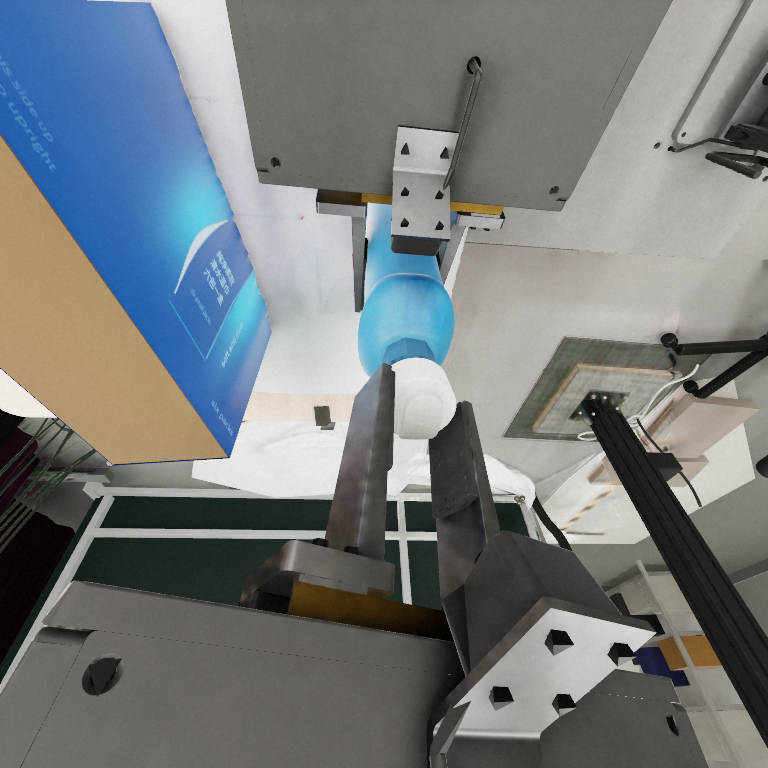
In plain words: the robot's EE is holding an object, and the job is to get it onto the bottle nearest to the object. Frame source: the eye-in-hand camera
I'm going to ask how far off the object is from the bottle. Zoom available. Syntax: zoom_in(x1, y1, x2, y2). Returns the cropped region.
zoom_in(360, 330, 520, 490)
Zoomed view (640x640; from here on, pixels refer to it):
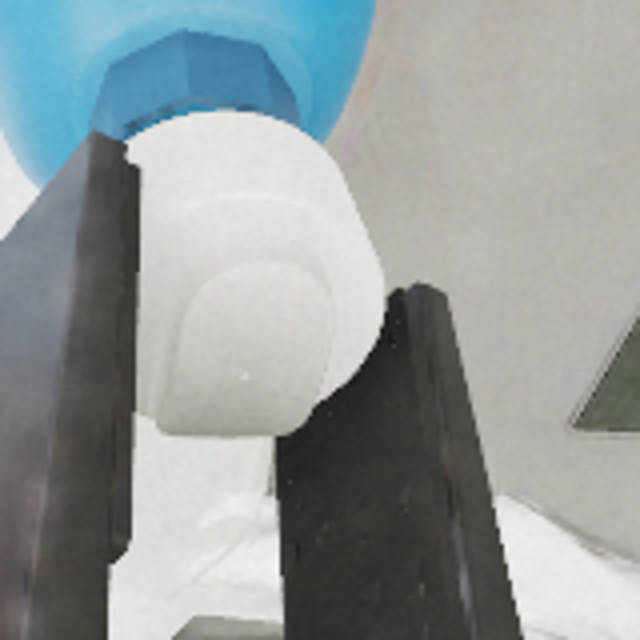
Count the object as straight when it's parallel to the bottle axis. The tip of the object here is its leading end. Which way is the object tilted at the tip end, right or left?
Left
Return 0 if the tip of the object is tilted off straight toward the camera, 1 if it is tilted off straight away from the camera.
1
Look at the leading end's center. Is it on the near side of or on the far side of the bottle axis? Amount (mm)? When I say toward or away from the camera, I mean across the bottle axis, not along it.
near side, 5.7 mm
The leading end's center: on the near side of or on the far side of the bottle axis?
near side
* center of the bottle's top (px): (200, 176)
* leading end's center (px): (211, 230)
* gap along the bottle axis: 14.8 mm
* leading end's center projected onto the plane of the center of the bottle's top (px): (200, 142)
